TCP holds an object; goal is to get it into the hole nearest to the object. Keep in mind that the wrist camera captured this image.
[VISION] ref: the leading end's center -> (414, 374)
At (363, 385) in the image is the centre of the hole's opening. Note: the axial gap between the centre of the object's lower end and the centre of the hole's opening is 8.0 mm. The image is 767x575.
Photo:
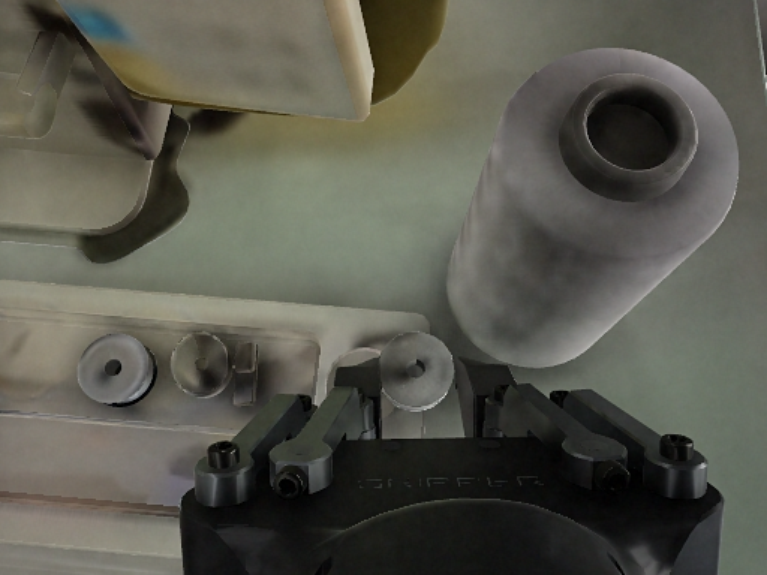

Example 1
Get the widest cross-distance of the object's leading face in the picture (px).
74 px

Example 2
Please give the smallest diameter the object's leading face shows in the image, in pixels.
72 px

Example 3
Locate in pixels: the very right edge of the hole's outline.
(402, 385)

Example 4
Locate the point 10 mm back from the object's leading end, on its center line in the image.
(415, 369)

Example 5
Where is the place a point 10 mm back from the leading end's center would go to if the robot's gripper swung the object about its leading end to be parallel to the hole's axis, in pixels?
(416, 368)

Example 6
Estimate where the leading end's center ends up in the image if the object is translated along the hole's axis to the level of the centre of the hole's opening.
(413, 378)

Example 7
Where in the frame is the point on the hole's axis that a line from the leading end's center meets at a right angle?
(362, 381)

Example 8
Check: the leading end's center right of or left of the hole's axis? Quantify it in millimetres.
right, 18 mm

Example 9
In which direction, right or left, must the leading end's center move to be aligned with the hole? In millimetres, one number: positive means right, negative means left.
-18

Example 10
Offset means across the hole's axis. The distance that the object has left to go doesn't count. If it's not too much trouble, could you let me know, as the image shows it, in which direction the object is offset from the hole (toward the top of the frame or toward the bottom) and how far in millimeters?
Toward the top of the frame, 2 mm

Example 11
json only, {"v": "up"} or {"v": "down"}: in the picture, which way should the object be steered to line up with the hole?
{"v": "down"}

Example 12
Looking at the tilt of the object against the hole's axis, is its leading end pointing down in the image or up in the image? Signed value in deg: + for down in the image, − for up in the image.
0
